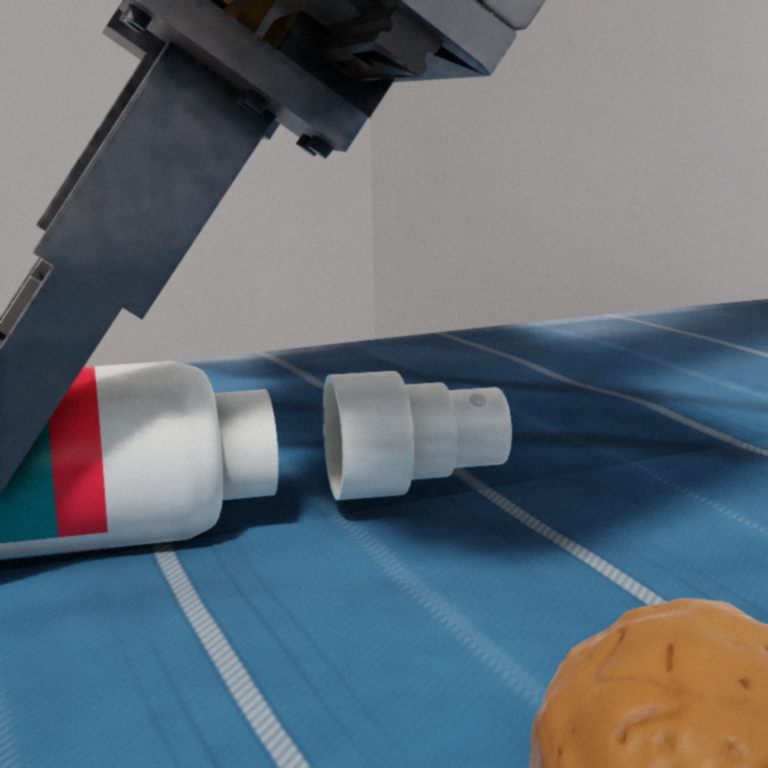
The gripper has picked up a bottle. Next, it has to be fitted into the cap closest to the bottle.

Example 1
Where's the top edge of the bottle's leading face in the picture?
(264, 389)

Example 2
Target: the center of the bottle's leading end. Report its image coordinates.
(269, 442)

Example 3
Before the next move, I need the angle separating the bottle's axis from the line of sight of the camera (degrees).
82 deg

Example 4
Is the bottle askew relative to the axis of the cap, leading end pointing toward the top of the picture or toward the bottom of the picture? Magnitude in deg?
up, 1 deg

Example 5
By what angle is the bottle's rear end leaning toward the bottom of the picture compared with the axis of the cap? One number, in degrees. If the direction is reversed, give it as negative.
1

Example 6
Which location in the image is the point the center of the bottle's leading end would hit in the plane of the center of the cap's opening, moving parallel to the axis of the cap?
(332, 437)

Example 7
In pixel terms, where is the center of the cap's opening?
(332, 437)

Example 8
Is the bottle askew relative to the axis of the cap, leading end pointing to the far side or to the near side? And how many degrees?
far side, 3 deg

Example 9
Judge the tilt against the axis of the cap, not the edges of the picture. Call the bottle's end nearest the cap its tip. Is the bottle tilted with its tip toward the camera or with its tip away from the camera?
It's tilted 3° with its tip away from the camera.

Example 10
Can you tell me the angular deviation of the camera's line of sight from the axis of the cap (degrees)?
81 deg

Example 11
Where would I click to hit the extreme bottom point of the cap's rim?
(336, 493)

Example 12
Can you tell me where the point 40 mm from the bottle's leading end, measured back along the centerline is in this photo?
(55, 460)
